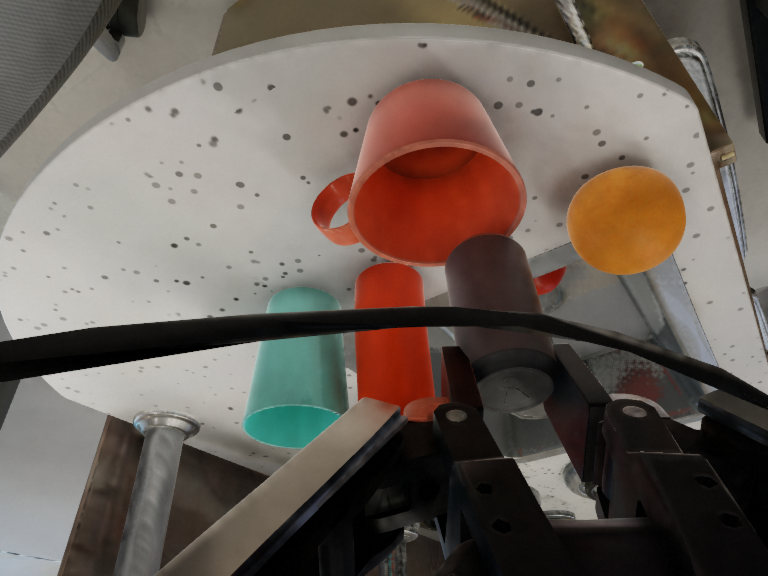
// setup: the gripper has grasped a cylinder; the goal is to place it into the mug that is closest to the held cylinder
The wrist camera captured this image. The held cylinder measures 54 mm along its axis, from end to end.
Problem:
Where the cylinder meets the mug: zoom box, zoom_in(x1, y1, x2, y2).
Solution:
zoom_in(200, 70, 640, 510)
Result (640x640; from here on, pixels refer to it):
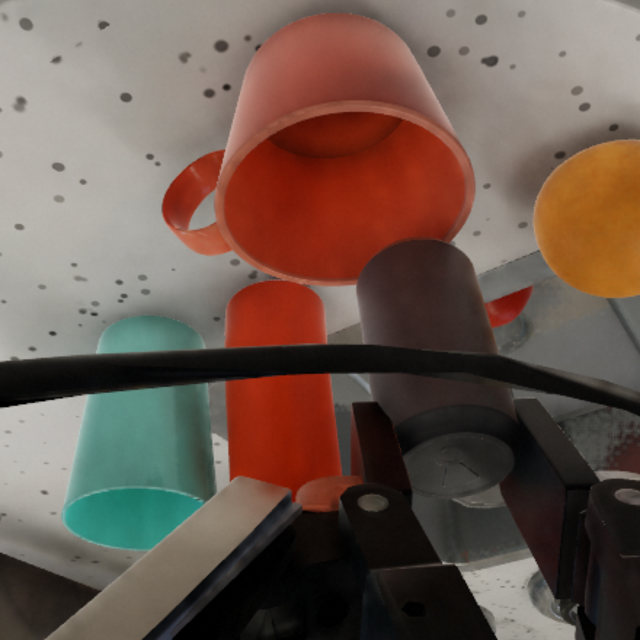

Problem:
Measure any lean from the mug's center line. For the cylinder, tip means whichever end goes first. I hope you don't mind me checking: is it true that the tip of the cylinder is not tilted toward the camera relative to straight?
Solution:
Yes

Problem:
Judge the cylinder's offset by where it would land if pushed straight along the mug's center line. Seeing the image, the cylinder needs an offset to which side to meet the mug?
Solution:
The left

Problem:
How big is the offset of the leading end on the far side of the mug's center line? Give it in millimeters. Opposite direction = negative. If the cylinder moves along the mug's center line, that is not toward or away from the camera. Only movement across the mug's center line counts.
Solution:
19.0

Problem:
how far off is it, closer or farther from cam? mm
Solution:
farther, 19.0 mm

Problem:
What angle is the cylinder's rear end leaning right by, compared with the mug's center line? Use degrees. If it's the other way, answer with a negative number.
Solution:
1

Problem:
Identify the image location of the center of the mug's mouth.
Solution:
(343,206)

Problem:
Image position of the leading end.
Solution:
(412,273)

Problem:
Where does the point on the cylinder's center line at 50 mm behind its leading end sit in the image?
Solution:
(450,449)

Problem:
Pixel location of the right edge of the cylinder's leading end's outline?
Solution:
(465,264)

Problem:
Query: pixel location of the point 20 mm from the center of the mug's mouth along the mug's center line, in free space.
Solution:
(351,274)

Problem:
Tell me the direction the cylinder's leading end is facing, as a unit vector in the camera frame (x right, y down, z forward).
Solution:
[-0.02, -0.71, 0.70]

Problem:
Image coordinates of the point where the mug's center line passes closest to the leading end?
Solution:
(346,228)

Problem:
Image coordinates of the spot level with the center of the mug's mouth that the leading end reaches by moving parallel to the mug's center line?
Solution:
(409,252)

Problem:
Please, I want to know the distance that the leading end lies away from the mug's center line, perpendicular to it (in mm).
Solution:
23.2 mm
